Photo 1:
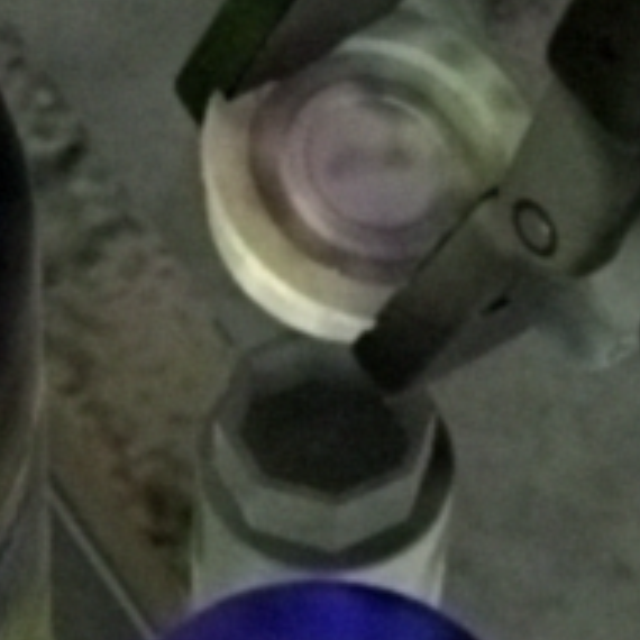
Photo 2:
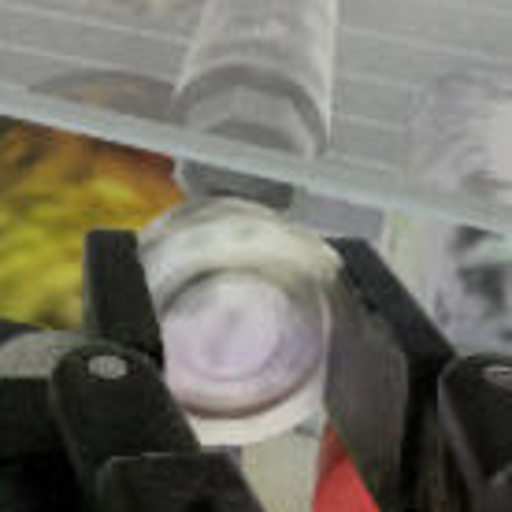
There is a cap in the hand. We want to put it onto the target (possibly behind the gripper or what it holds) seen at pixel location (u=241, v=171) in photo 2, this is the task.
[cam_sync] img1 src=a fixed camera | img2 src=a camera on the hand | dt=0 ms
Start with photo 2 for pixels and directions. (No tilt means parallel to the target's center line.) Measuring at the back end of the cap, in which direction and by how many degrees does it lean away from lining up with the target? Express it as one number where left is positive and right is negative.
-16°
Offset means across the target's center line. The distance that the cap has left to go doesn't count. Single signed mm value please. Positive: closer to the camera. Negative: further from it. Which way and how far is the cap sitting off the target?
0.8
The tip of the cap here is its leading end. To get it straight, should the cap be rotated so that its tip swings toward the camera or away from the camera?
Toward the camera
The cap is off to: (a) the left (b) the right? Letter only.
a
